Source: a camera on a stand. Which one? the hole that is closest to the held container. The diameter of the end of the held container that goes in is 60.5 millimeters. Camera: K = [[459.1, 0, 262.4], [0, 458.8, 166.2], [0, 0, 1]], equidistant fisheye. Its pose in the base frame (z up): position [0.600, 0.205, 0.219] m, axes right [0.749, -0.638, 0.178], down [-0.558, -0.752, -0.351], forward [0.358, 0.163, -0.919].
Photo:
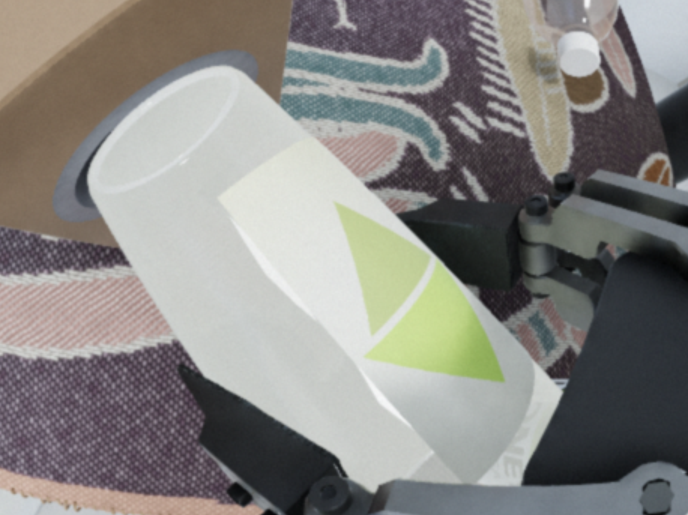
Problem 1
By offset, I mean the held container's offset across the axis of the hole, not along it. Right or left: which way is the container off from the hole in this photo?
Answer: It's off to the right.

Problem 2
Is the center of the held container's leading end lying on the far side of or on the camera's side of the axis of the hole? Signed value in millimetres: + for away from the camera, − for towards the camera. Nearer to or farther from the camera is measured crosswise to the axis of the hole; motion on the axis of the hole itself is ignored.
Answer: -6.5

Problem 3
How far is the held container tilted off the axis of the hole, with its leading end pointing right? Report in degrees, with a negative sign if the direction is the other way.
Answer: -1

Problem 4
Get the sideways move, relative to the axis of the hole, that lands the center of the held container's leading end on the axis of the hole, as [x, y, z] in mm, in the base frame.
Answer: [-0.4, 0.0, -6.8]

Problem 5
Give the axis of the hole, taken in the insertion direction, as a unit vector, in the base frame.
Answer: [0.00, 1.00, 0.00]

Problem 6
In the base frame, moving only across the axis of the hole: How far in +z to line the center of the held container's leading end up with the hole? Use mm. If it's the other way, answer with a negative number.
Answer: -6.8
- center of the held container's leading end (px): (160,132)
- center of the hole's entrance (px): (161,143)
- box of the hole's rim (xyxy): [75, 69, 240, 208]
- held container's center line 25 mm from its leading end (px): (215,198)
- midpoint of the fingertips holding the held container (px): (267,296)
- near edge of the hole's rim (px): (134,110)
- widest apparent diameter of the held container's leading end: 183 px
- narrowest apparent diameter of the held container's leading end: 67 px
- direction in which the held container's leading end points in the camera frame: [-0.65, -0.74, 0.16]
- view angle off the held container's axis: 69 degrees

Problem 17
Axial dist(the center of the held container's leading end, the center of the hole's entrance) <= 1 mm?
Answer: yes
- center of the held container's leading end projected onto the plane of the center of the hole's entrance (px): (161,133)
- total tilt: 1 degree
